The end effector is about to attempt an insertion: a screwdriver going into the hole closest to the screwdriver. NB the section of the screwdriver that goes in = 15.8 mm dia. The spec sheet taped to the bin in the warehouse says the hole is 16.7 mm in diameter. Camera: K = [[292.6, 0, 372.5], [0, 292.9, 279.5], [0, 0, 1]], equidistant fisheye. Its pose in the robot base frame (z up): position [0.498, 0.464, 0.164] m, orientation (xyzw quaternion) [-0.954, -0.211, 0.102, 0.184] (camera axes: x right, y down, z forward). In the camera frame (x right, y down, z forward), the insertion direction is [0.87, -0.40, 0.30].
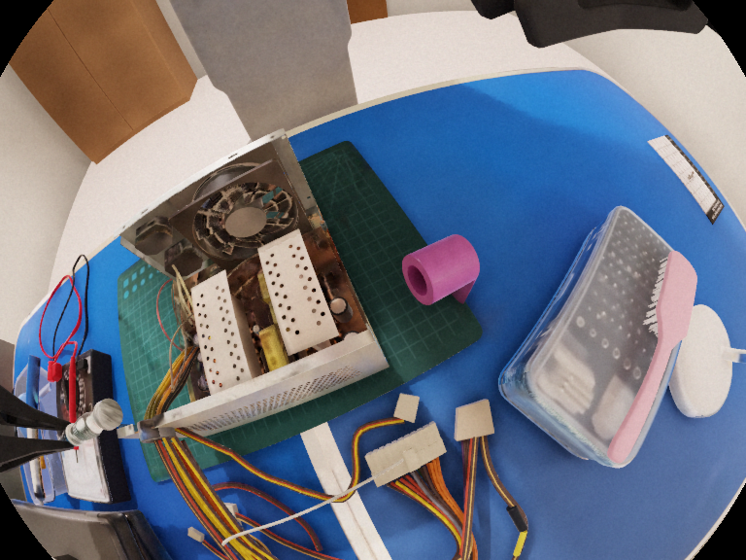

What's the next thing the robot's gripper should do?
Tilt the screwdriver's back end 2° up in the image and 24° toward the camera, pivoting on its leading end. Shift the screwdriver 4.5 mm down in the image. Then push it straight in.
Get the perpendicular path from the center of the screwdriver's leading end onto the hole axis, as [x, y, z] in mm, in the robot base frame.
[3.2, -2.6, -1.8]
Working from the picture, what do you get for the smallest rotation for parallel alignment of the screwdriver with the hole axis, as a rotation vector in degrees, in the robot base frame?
[-19, 14, 7]
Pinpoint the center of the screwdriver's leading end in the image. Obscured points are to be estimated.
(111, 412)
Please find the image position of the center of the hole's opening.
(416, 280)
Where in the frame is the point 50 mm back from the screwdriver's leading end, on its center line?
(85, 427)
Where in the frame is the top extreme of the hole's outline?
(409, 265)
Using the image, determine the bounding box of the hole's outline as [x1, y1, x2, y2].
[407, 265, 427, 295]
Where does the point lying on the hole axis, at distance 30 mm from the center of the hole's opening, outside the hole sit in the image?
(364, 306)
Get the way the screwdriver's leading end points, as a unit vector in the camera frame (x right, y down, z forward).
[0.87, -0.47, -0.11]
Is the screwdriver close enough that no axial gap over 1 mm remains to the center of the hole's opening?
no
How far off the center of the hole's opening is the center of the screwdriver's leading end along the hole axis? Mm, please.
172.2 mm
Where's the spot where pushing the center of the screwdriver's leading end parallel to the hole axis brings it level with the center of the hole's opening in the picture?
(413, 272)
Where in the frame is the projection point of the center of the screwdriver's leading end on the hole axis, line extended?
(115, 420)
